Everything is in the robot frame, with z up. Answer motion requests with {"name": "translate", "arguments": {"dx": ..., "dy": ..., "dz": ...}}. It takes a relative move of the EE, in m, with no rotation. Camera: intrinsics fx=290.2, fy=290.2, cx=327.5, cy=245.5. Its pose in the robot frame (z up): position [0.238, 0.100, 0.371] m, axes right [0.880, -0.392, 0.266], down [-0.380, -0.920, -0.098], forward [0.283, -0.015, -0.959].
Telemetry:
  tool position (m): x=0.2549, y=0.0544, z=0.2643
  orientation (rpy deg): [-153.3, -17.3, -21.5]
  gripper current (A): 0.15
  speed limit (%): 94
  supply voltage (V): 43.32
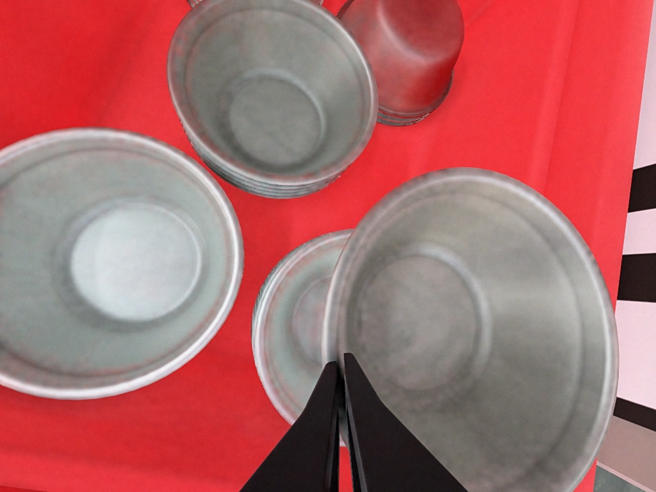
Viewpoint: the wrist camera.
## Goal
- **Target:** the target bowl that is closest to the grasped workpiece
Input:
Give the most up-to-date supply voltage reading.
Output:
43.32 V

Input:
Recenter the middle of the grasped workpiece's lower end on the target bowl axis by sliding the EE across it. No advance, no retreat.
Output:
{"name": "translate", "arguments": {"dx": -0.0241, "dy": -0.0035, "dz": 0.0000}}
